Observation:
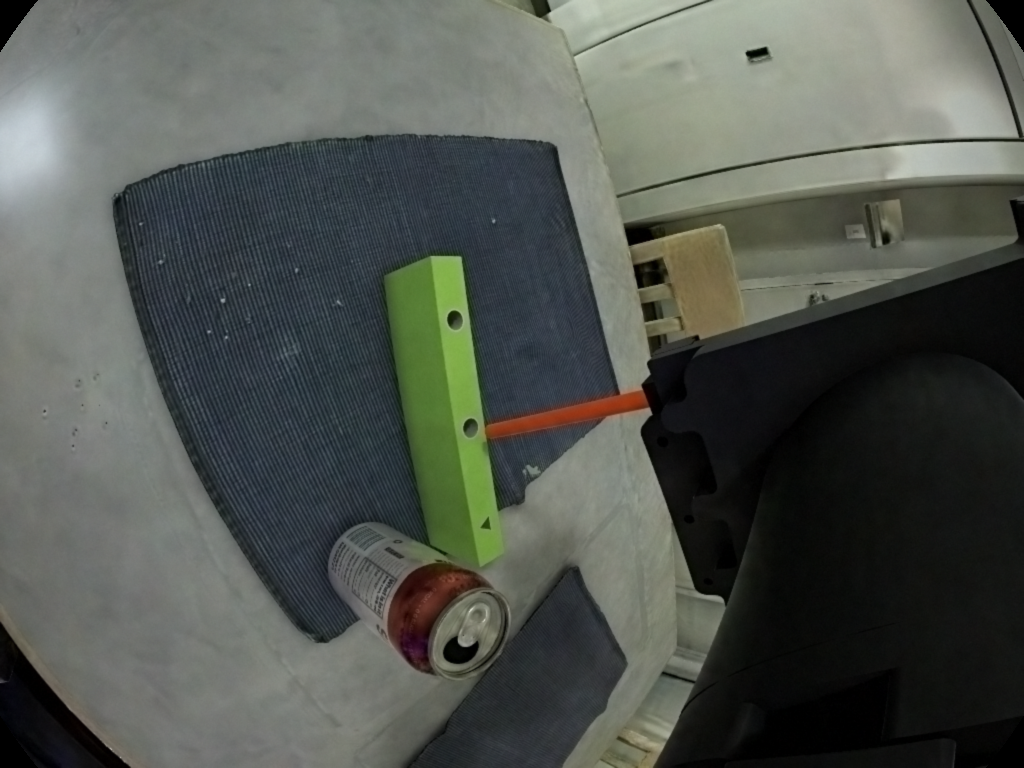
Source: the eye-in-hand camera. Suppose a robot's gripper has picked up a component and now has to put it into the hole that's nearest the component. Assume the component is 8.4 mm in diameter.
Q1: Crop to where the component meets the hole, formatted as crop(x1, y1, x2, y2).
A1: crop(450, 390, 550, 490)
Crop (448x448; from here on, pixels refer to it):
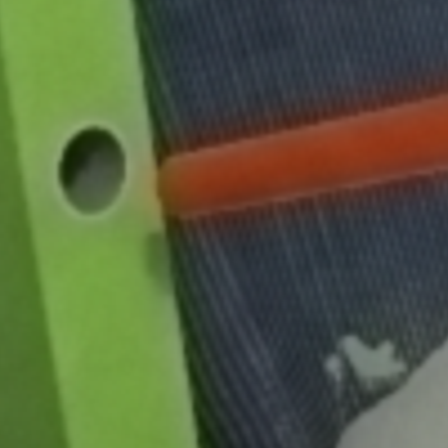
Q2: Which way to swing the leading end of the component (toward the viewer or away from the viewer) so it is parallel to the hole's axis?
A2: Toward
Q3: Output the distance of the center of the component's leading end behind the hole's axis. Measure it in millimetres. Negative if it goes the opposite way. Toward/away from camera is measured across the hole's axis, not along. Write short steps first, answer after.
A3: Leading end at (178,187), hole at (93,170)
Gap along the axis ≈ 19.9 mm
Pushed straight in, it lands at (83,176)
Its miss has a component of 8.6 px toward the viewer
Scale that way ≈ 5.31 px/mm
Offset = 8.6 / 5.31 = 1.6 mm
Answer: -1.6
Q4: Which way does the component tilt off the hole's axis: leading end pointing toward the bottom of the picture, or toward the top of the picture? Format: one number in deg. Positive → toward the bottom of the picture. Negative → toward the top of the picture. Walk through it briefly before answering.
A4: Leading end at (178,187)
30 mm back along its center line: (333,155)
If it were straight, that would be at (343,205)
The difference has a component of 48.3 px toward the top of the picture
At about 8.06 px/mm, that's 48.3 / 8.06 = 6.0 mm
Its tail end leans asin(6.0 / 30) = 12° that way, so its leading end points toward the bottom of the picture
Answer: 12
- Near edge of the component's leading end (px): (154,184)
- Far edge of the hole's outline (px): (125,174)
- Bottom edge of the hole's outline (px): (88,214)
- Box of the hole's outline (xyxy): [59, 127, 125, 214]
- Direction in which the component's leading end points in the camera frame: [-0.68, 0.21, 0.71]
